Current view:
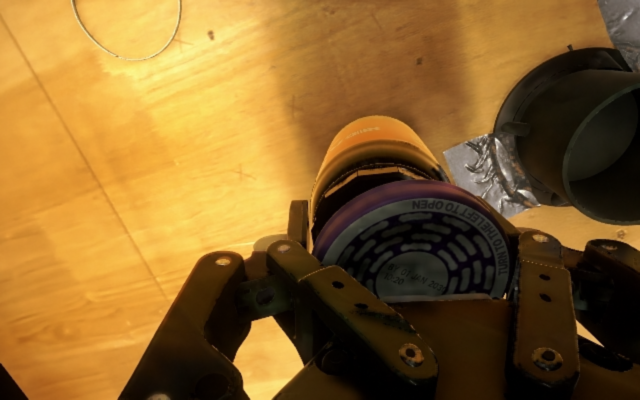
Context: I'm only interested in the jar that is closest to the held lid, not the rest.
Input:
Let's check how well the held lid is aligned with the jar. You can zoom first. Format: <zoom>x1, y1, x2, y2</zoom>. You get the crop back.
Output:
<zoom>180, 80, 500, 400</zoom>
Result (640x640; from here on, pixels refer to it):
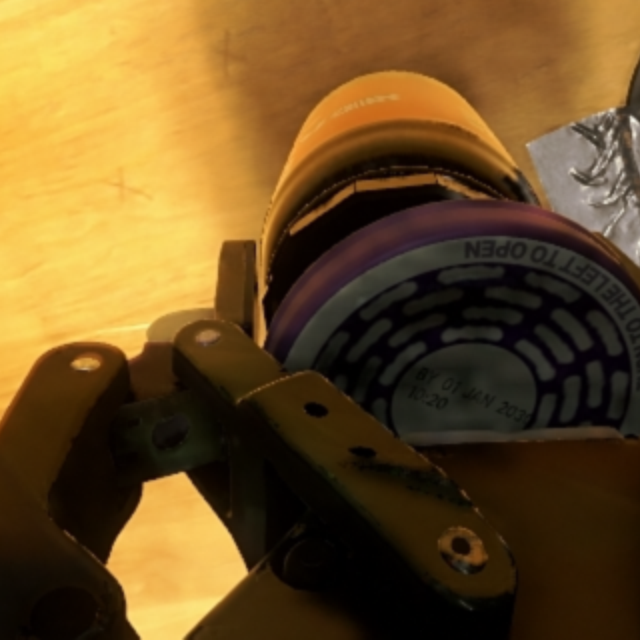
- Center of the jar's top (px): (408, 324)

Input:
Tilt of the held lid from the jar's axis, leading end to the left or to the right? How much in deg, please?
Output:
7.4° left

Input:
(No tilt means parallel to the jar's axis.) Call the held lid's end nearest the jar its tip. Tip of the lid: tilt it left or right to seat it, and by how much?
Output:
Right by 7.4°
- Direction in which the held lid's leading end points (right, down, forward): [-0.03, -0.43, 0.90]

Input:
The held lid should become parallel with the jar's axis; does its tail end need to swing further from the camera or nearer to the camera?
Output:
Nearer
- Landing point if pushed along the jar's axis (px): (440, 317)

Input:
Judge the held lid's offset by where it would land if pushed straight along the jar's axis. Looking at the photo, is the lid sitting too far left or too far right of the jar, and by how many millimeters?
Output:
Too far right, 6 mm
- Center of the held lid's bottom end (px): (452, 376)
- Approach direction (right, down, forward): [0.11, -0.35, 0.93]
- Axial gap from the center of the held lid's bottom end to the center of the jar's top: 23 mm
